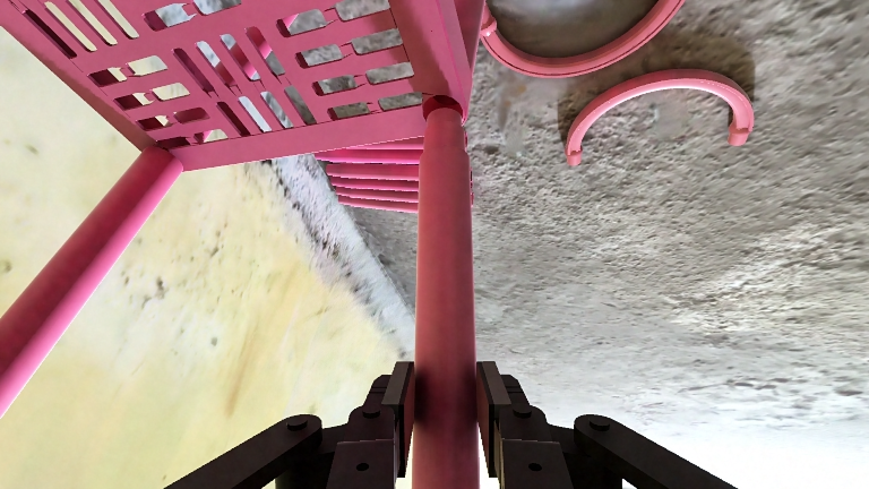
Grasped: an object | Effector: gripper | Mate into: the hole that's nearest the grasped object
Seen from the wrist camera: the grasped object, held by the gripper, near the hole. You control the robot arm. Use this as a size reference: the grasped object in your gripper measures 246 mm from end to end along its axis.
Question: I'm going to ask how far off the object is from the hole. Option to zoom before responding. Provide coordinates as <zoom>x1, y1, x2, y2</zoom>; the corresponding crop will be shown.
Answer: <zoom>370, 70, 530, 230</zoom>
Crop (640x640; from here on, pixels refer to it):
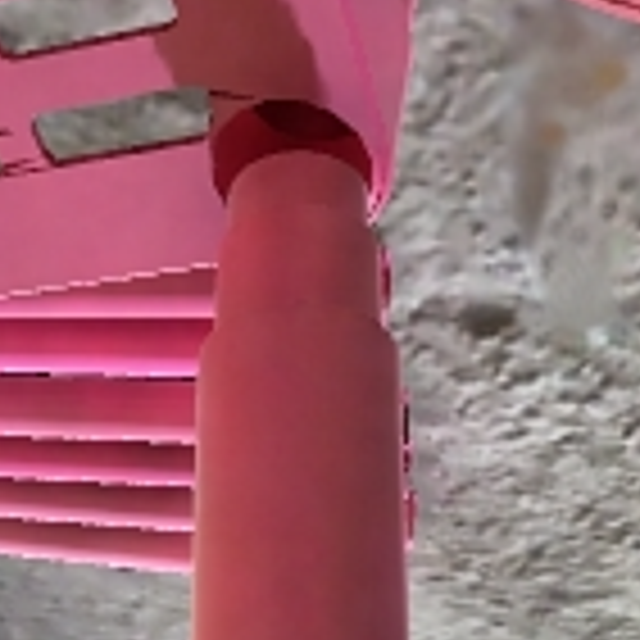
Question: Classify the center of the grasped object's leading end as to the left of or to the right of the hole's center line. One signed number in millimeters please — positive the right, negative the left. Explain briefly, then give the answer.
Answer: Leading end at [298, 200], hole at [291, 171]
Gap along the axis ≈ 5.5 mm
Pushed straight in, it lands at [304, 173]
Its miss has a component of 13.4 px to the right
Scale that way ≈ 7.72 px/mm
Offset = 13.4 / 7.72 = 1.7 mm
Answer: 1.7
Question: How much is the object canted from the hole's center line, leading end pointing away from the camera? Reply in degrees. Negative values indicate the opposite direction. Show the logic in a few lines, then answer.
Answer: Leading end at [298, 200]
50 mm back along its center line: [300, 549]
If it were straight, that would be at [236, 485]
The difference has a component of 59.8 px further from the camera
At about 5.89 px/mm, that's 59.8 / 5.89 = 10.2 mm
Its back end leans asin(10.2 / 50) = 12° that way, so its leading end points nearer to the camera
Answer: -12
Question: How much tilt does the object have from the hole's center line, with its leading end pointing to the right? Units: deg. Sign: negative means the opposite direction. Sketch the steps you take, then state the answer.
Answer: Leading end at [298, 200]
50 mm back along its center line: [300, 549]
If it were straight, that would be at [236, 485]
The difference has a component of 78.4 px to the right
At about 8.86 px/mm, that's 78.4 / 8.86 = 8.8 mm
Its back end leans asin(8.8 / 50) = 10° that way, so its leading end points to the left
Answer: -10
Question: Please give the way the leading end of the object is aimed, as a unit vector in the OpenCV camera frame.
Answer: [0.01, -0.93, 0.37]
